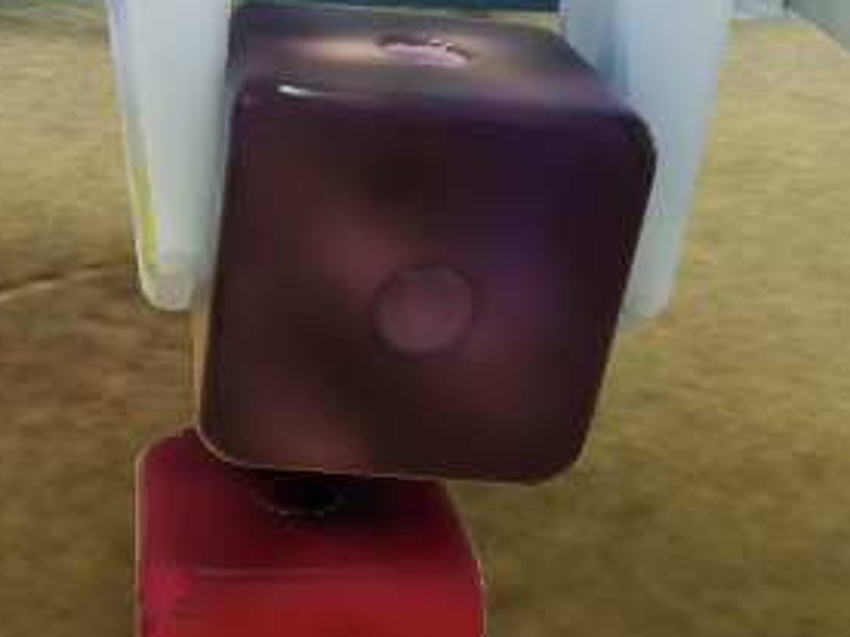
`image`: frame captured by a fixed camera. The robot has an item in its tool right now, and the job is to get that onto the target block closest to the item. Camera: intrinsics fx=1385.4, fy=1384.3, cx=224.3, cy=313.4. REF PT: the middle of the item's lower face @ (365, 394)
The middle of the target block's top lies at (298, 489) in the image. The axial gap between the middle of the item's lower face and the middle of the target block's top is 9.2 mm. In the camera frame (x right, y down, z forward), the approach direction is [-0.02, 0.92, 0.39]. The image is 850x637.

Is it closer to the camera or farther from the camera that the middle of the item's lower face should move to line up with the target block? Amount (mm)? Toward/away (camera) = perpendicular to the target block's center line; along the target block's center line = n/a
Closer, 4 mm
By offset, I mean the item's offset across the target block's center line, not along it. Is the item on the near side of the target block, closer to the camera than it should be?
No
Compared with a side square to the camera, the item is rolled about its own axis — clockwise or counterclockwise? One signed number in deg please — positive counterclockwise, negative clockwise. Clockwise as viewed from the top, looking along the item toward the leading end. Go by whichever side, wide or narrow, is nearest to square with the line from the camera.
12
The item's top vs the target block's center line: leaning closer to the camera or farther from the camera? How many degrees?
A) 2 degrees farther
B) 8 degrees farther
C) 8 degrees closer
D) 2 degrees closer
D
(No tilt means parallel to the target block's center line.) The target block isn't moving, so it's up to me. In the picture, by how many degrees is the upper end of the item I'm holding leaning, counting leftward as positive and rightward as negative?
-5°
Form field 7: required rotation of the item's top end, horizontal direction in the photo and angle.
Left, 5°
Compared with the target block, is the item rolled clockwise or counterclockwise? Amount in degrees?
Clockwise, 1 degree
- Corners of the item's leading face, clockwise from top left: (193, 307), (496, 332), (576, 501), (199, 473)
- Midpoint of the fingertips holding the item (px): (393, 311)
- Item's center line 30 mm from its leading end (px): (414, 110)
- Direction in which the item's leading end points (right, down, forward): [-0.11, 0.90, 0.43]
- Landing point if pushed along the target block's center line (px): (361, 473)
